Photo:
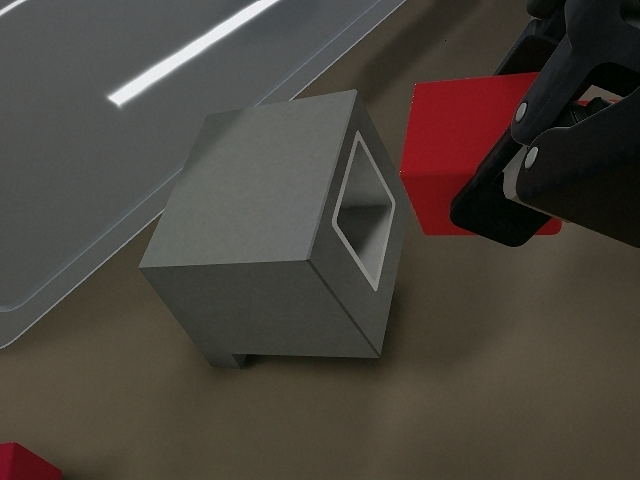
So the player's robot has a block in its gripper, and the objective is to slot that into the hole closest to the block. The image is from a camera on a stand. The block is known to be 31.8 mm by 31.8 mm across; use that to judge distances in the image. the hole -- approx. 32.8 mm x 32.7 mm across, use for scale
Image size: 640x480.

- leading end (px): (419, 161)
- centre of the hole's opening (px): (367, 212)
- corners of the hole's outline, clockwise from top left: (358, 138), (392, 203), (375, 283), (335, 222)
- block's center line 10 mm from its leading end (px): (454, 159)
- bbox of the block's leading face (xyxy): [398, 81, 437, 237]
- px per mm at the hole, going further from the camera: 1.3
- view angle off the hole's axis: 67°
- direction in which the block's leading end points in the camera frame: [-0.92, 0.00, 0.39]
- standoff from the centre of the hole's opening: 0.022 m
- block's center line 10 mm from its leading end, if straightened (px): (454, 157)

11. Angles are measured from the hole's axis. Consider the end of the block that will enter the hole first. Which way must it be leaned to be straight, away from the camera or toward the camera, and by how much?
Away from the camera, 4°

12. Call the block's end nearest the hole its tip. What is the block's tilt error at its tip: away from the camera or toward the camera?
The tip is off by 4° toward the camera.

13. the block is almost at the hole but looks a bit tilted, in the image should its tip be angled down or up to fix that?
its tip should be angled down.

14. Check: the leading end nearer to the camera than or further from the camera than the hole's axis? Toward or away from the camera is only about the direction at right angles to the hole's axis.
nearer

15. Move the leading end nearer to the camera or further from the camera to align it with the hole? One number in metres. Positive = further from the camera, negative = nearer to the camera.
+0.010

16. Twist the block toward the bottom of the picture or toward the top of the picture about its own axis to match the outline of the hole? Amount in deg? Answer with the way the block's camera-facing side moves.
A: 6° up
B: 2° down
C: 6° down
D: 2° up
A

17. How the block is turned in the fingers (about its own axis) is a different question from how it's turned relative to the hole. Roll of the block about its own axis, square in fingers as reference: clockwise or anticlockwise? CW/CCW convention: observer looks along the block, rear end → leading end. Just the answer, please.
anticlockwise

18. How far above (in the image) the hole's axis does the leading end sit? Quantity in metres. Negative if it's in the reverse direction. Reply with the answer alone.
+0.014

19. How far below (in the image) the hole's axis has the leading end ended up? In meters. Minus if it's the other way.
-0.014
